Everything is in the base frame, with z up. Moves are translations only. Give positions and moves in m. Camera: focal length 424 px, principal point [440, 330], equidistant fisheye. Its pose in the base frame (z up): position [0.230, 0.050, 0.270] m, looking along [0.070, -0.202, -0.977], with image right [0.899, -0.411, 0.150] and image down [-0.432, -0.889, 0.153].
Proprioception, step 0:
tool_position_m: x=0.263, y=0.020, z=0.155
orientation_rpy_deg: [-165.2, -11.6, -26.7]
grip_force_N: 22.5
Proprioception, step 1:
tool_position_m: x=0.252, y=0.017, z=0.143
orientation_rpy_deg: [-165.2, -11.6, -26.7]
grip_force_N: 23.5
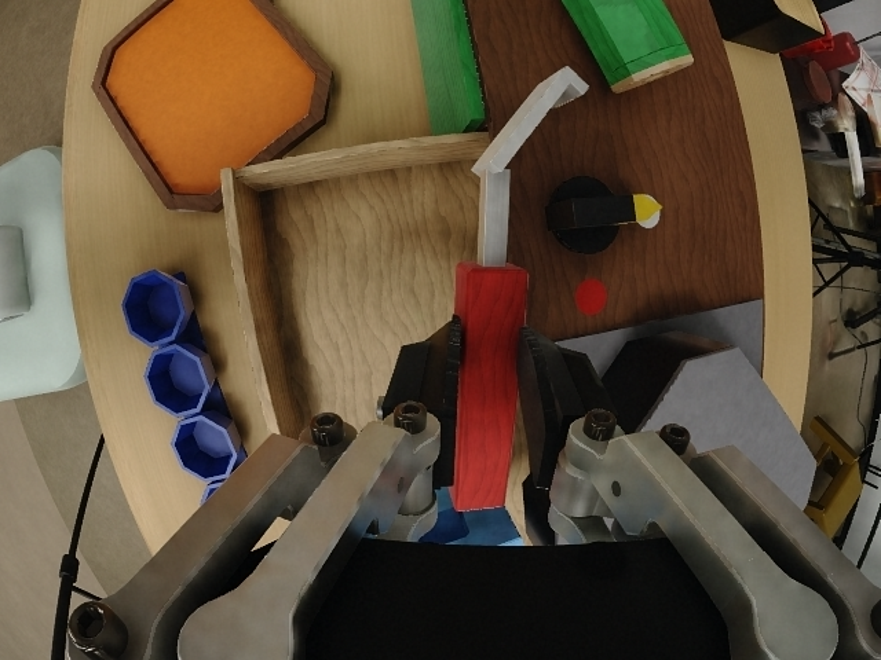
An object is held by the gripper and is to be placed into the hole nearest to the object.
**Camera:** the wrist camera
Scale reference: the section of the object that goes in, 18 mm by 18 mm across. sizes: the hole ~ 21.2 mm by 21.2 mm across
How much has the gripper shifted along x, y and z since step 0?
x=-0.011, y=-0.003, z=-0.012
